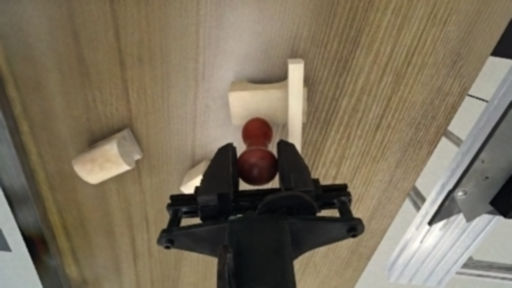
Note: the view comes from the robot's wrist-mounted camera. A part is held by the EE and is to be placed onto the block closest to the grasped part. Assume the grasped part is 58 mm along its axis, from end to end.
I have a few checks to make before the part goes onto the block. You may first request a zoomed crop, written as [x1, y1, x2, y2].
[170, 60, 330, 220]
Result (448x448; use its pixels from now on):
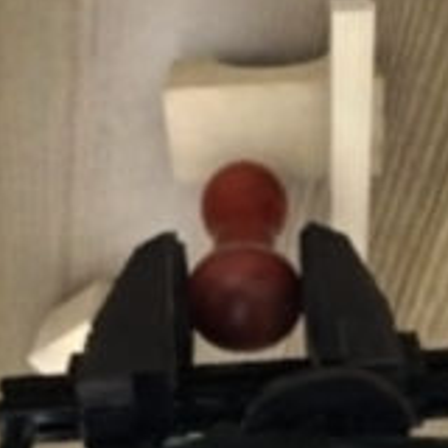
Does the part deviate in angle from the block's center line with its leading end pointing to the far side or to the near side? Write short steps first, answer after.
If it were straight, the part would be seen about 27° from end-on
It's seen about 31° from end-on
Its back end leans 31 - 27 = 4° to the far side, so its leading end points to the near side
Final answer: near side
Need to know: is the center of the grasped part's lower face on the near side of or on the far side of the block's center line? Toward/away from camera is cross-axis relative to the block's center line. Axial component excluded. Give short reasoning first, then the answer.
Leading end at (244, 194), block at (246, 135)
Gap along the axis ≈ 4.6 mm
Pushed straight on, it lands at (244, 186)
Its miss has a component of 51.3 px to the far side
Scale that way ≈ 3.2 px/mm
Offset = 51.3 / 3.2 = 16.0 mm
Final answer: far side
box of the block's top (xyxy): [161, 79, 327, 187]
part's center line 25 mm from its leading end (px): (244, 243)
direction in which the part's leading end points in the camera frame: [0.01, -0.56, 0.83]
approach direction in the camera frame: [0.02, -0.50, 0.87]
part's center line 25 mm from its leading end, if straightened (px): (242, 237)
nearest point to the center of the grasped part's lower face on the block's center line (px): (246, 142)
